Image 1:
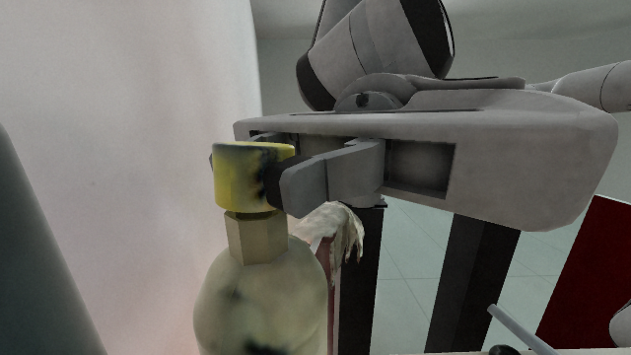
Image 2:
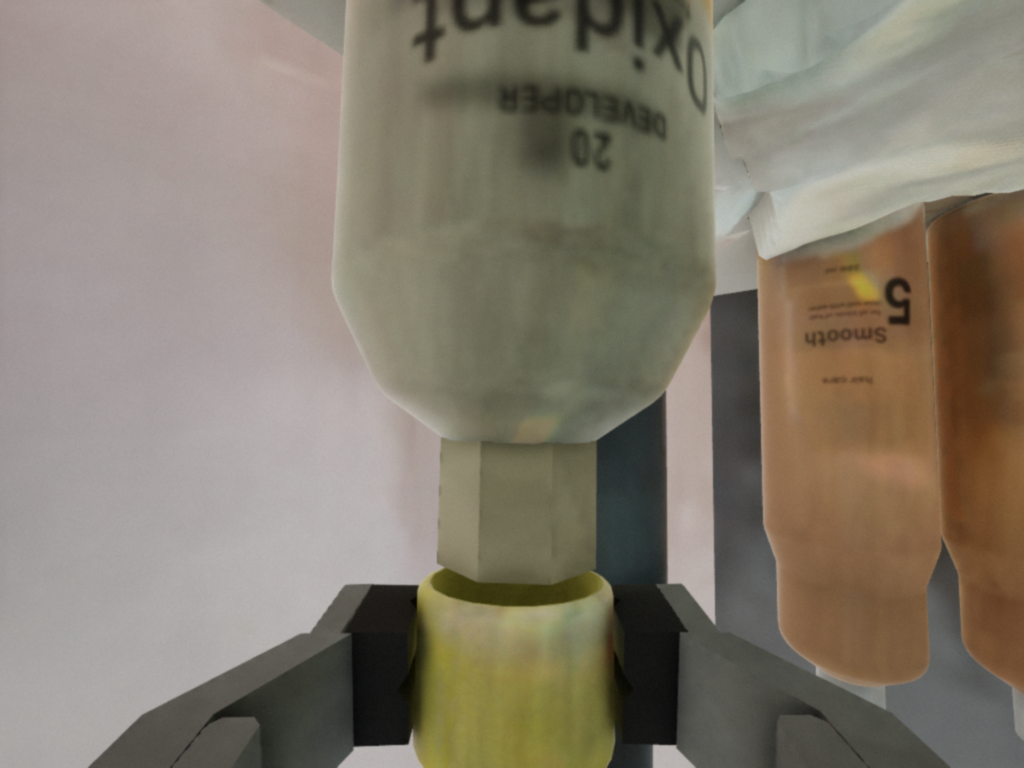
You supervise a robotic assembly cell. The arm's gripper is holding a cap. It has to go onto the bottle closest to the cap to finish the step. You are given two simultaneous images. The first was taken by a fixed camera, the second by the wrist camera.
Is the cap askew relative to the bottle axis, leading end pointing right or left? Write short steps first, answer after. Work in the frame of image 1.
Leading end at (256, 198)
20 mm back along its center line: (255, 155)
If it were straight, that would be at (252, 155)
The difference has a component of 3.8 px right
At about 2.43 px/mm, that's 3.8 / 2.43 = 1.6 mm
Its rear end leans asin(1.6 / 20) = 5° that way, so its leading end points left
Final answer: left

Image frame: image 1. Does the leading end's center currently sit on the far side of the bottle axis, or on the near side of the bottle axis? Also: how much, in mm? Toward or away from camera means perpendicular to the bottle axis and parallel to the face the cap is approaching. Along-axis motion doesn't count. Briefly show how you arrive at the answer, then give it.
Image 1: leading end at (256, 198), bottle at (257, 206)
Image 2: leading end at (515, 578), bottle at (517, 556)
Let g be the gap along the axis, d the offset away from image 1's camera, and s the offset to the right in image 1
s ≈ -0.1 mm
In image 1 it looks 3.6 mm out along the axis: 0.92 g + 0.4 d = 3.6
In image 2 it looks -0.3 mm across the axis (right is positive): -0.85 d + 0.53 s = -0.3
Solving: g = 3.8 mm, d = 0.3 mm
Final answer: 0.3 mm to the far side

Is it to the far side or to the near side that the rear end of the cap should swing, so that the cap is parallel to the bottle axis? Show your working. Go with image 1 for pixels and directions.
If it were straight, the cap would be seen about 69° from end-on
It's seen about 71° from end-on
Its rear end leans 71 - 69 = 2° to the far side, so its leading end points to the near side
Final answer: near side

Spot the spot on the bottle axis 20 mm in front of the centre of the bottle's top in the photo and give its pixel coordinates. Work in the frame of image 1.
(253, 164)

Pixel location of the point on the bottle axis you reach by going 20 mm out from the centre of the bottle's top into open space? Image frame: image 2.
(515, 673)

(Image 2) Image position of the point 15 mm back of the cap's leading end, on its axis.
(514, 670)

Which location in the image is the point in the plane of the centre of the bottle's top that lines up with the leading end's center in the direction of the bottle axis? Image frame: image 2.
(515, 556)

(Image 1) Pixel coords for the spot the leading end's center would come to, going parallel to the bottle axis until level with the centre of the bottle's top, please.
(257, 206)

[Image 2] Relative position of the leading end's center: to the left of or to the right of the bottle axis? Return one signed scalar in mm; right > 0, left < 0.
-0.3

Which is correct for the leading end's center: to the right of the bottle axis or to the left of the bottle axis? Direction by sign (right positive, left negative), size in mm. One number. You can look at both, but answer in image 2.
-0.3

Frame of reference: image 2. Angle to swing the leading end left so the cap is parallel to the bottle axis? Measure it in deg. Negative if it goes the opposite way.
0
